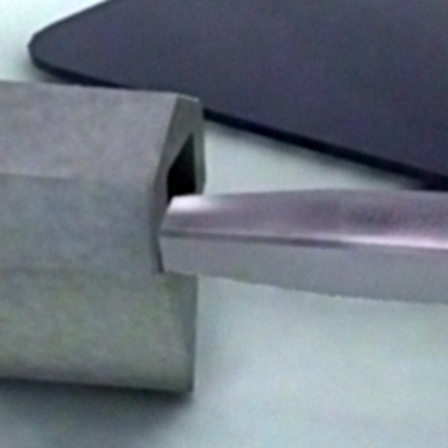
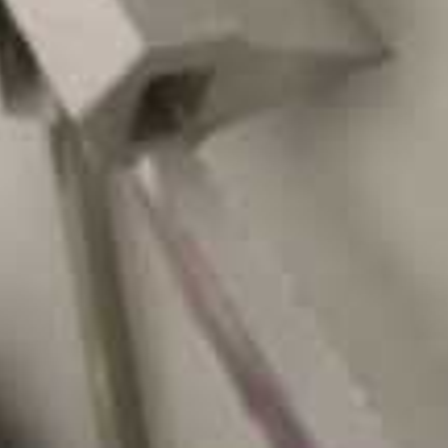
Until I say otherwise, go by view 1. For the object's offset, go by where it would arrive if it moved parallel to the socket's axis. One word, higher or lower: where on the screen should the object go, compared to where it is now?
higher

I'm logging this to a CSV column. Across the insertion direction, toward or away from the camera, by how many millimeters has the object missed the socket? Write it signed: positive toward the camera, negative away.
6.2

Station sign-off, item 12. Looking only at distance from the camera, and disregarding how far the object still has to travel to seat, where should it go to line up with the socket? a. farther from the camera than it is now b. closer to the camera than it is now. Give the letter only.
a
